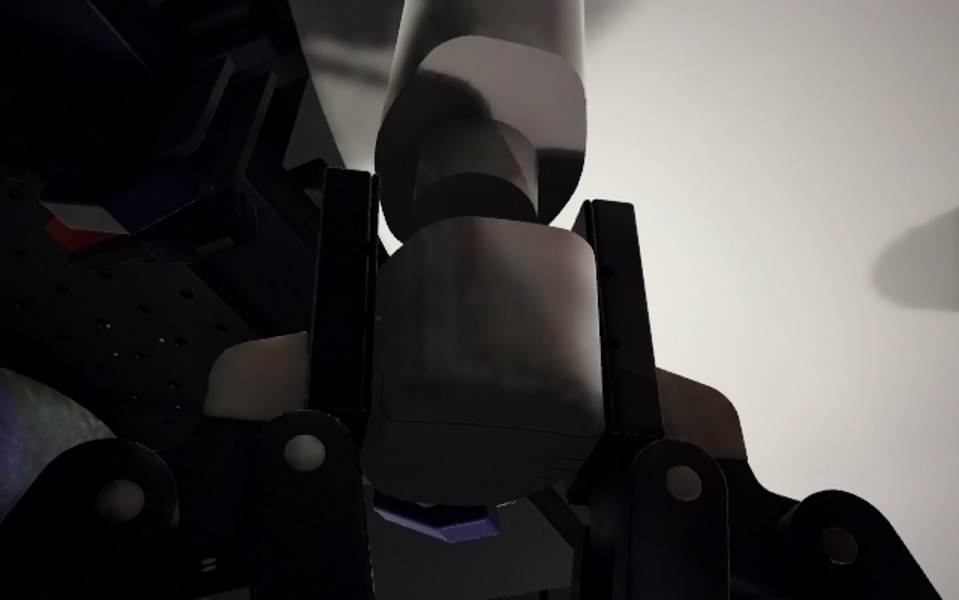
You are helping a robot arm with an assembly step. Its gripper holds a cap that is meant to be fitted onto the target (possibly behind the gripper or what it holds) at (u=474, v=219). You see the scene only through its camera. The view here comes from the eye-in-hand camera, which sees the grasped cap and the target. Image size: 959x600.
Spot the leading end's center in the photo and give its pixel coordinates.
(475, 308)
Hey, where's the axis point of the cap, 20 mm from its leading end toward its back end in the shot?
(475, 446)
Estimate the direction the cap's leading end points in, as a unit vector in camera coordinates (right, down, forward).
[0.00, -0.88, 0.48]
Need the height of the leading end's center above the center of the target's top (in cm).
1.41 cm
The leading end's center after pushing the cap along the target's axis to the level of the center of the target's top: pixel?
(480, 232)
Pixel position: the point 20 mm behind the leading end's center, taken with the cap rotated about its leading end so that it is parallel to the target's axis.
(467, 433)
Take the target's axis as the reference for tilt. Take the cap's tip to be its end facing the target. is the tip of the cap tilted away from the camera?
no
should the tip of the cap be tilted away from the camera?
yes
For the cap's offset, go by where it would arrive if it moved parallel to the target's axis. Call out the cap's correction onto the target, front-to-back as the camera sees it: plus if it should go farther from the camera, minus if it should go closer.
-2.7 mm
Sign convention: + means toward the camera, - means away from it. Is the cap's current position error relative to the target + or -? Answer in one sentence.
The error is -.
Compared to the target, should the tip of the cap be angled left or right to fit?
Right.
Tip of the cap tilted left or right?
Left
